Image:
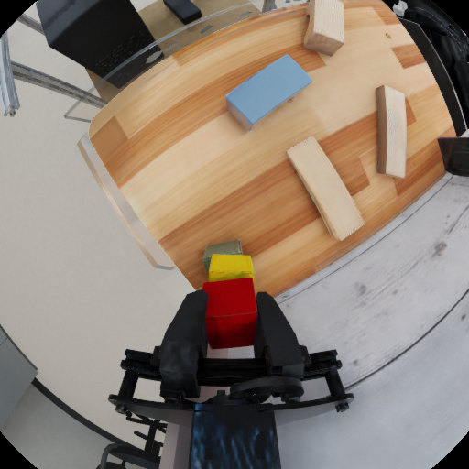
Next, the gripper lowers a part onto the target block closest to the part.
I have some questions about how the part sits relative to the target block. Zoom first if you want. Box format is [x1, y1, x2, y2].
[180, 250, 280, 350]
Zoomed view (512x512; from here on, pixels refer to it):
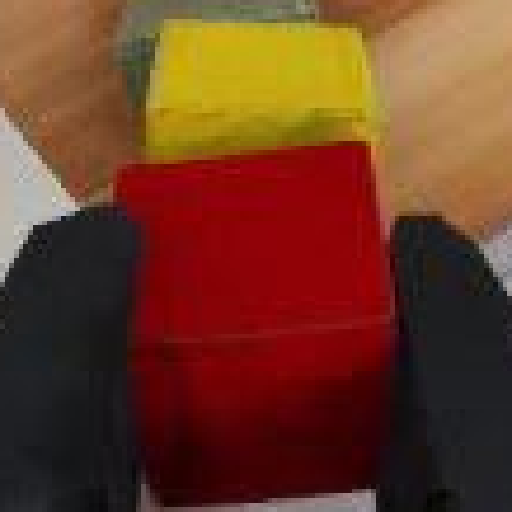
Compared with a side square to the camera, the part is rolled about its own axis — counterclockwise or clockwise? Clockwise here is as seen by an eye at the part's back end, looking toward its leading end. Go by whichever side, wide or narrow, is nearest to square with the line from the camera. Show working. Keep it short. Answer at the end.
Across its leading end, its midline runs from (140, 254) to (379, 226)
Square to the camera, that would run from (137, 241) to (379, 239)
So it's rolled about 8° counterclockwise
So: Counterclockwise
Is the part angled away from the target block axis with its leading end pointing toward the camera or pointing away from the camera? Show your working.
Leading end at (258, 241)
20 mm back along its center line: (260, 363)
If it were straight, that would be at (259, 345)
The difference has a component of 19.9 px away from the camera
At about 7.05 px/mm, that's 19.9 / 7.05 = 2.8 mm
Its back end leans asin(2.8 / 20) = 8° that way, so its leading end points toward the camera
So: Toward
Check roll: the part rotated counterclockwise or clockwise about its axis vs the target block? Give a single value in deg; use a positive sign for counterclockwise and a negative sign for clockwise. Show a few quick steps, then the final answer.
Across its leading end, its midline runs from (140, 254) to (379, 226)
Matched to the target block, that would run from (137, 237) to (379, 243)
So it's rolled about 11° counterclockwise
So: +11
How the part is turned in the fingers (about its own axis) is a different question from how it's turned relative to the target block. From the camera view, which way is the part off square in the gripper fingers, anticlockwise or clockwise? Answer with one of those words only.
anticlockwise
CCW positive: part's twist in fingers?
+10°
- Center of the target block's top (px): (258, 213)
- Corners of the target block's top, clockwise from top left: (143, 106), (383, 114), (363, 306), (145, 299)
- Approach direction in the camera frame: [-0.02, -0.29, 0.96]
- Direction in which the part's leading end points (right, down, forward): [-0.02, -0.42, 0.91]
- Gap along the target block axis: 6.1 mm
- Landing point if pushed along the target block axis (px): (258, 215)
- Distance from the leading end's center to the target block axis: 0.3 mm
